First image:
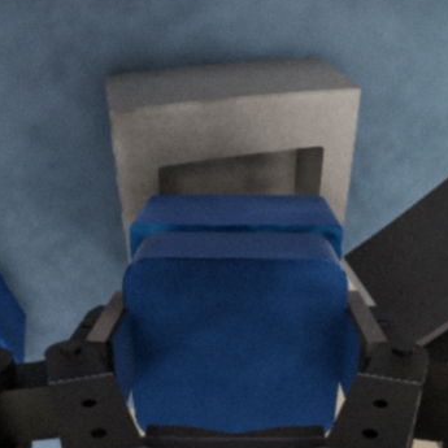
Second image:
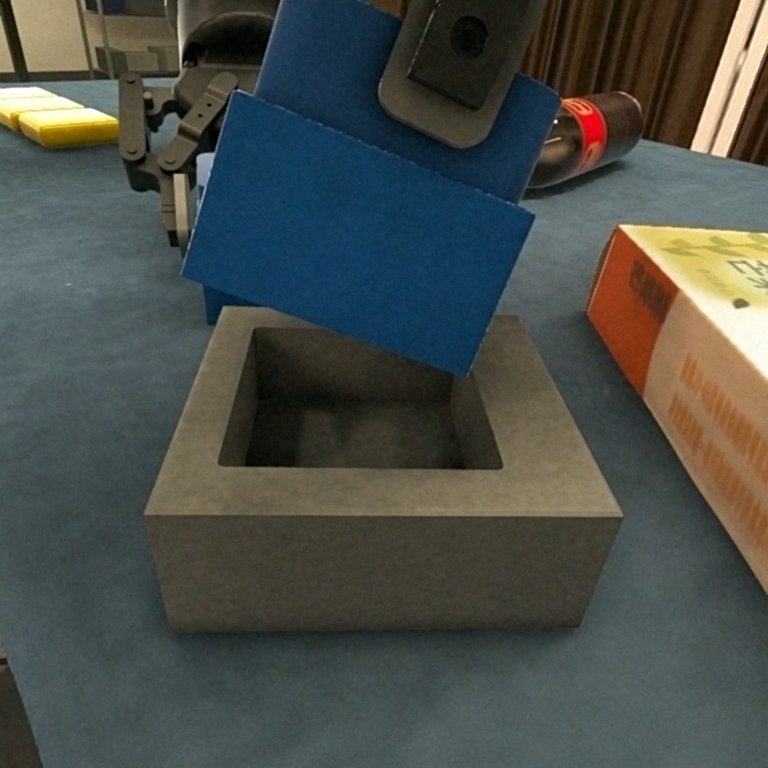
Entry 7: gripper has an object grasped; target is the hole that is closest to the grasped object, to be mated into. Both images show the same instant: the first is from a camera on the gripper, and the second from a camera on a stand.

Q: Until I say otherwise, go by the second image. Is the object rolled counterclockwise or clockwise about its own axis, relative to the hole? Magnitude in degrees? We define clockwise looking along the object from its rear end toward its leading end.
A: 3 degrees clockwise
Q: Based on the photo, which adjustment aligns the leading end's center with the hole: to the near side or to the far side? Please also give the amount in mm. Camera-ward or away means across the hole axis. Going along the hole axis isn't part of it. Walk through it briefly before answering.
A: The second image: leading end at (332, 302), hole at (360, 387)
The first image: leading end at (236, 278), hole at (243, 226)
Let g be the gap along the axis, d the offset away from the second image's camera, and s the offset to the right in the second image
s ≈ -8.1 mm
In the second image it looks 21.8 mm out along the axis: 0.83 g + 0.56 d + 0.02 s = 21.8
In the first image it looks -10.8 mm across the axis (right is positive): -0.92 d + 0.39 s = -10.8
Solving: g = 20.9 mm, d = 8.3 mm
So: 8.3 mm to the near side
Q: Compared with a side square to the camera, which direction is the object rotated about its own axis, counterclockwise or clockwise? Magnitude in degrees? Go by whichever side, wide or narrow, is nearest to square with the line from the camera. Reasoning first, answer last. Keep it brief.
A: Across its leading end, its midline runs from (211, 258) to (445, 343)
Square to the camera, that would run from (213, 258) to (446, 344)
So it's rolled about 3° counterclockwise
So: 3 degrees counterclockwise
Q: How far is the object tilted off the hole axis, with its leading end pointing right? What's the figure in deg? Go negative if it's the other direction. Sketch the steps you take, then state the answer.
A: Leading end at (332, 302)
30 mm back along its center line: (373, 189)
If it were straight, that would be at (334, 185)
The difference has a component of 38.8 px right
At about 4.18 px/mm, that's 38.8 / 4.18 = 9.3 mm
Its rear end leans asin(9.3 / 30) = 18° that way, so its leading end points left
So: -18
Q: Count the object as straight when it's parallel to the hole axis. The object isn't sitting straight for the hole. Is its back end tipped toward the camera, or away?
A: Away
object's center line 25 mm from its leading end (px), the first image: (236, 306)
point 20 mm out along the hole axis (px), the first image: (257, 256)
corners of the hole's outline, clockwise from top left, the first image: (156, 166), (324, 145), (310, 274), (169, 300)
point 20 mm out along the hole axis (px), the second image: (363, 321)
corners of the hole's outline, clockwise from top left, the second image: (254, 326), (460, 332), (505, 470), (215, 466)
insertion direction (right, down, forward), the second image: [-0.06, 0.83, 0.55]
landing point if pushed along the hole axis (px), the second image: (331, 369)
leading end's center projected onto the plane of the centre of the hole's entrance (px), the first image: (222, 246)
